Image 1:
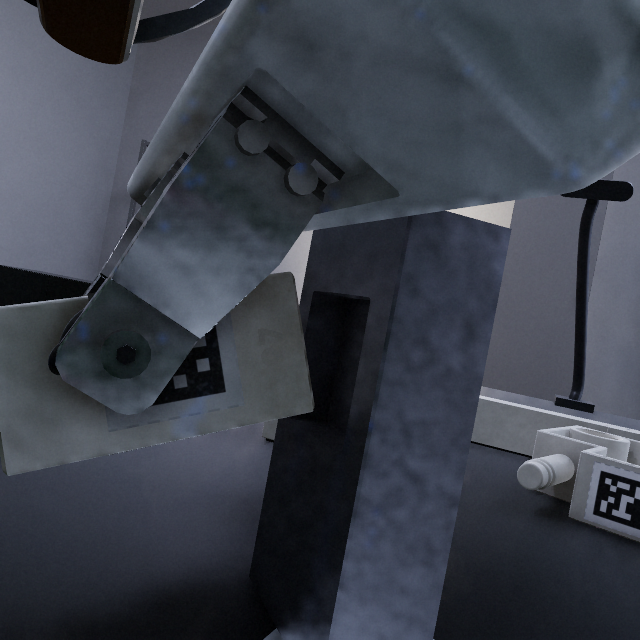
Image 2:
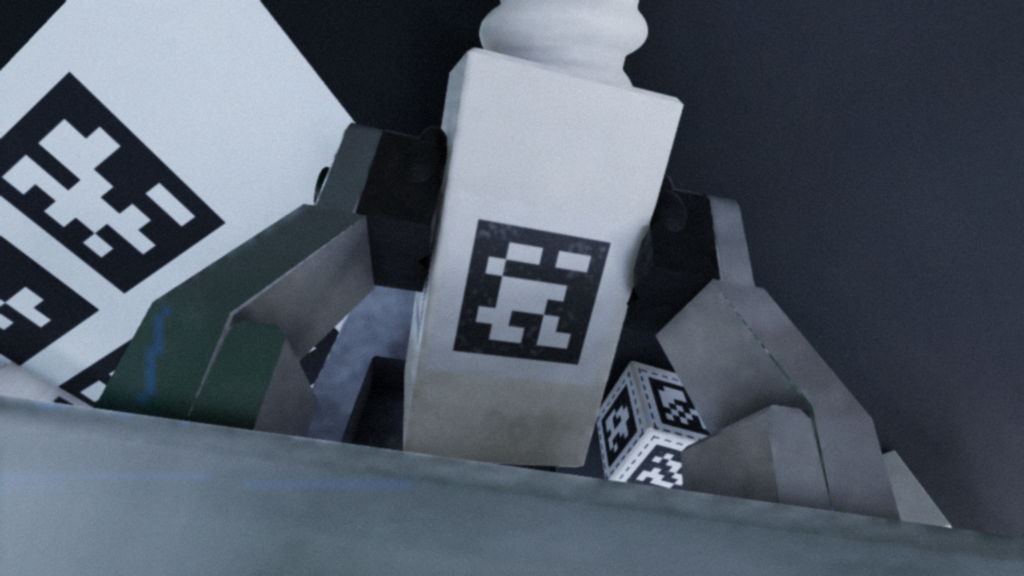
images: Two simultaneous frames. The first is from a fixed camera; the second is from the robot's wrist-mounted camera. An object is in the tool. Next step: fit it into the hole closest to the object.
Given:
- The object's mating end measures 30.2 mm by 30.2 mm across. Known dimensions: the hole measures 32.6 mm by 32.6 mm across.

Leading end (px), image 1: (284, 342)
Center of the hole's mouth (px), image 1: (325, 364)
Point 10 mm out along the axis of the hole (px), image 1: (284, 358)
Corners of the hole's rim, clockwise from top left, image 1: (313, 290), (371, 296), (341, 457), (289, 418)
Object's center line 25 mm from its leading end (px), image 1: (176, 360)
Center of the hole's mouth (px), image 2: (435, 423)
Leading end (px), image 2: (484, 415)
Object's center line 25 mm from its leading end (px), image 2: (510, 289)
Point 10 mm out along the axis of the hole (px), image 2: (441, 387)
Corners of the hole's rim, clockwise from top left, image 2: (372, 354), (515, 377), (514, 509), (324, 484)
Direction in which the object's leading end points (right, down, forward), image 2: [-0.19, 0.94, 0.27]
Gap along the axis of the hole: 7.5 mm
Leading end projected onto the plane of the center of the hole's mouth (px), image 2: (477, 440)
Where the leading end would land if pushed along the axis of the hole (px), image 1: (314, 347)

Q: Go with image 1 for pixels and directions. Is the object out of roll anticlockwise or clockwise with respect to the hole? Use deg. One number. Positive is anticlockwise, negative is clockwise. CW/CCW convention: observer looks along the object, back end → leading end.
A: 9

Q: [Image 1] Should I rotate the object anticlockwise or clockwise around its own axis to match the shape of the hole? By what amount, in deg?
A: Clockwise, 9°

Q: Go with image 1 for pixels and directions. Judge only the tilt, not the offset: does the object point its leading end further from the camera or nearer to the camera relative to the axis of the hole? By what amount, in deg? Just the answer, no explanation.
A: Nearer, 1°

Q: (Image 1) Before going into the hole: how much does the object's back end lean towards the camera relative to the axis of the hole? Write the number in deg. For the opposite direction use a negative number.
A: -1

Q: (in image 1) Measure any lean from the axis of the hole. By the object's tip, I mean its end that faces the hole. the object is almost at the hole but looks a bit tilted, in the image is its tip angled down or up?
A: its tip is angled up.

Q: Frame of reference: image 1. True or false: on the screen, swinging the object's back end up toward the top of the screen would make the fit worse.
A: False

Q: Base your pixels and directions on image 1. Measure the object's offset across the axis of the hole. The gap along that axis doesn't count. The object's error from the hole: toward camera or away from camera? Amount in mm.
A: Away from camera, 8.6 mm.

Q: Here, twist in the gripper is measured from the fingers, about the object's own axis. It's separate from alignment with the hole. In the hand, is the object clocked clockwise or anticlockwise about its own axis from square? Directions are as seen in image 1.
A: Anticlockwise

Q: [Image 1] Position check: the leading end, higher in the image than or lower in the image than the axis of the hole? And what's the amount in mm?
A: Higher, 3.5 mm

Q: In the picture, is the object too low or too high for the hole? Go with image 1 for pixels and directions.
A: It's too high in the picture.

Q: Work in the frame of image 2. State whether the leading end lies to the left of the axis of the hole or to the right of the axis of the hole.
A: Right

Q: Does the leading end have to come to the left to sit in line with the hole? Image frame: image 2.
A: Yes
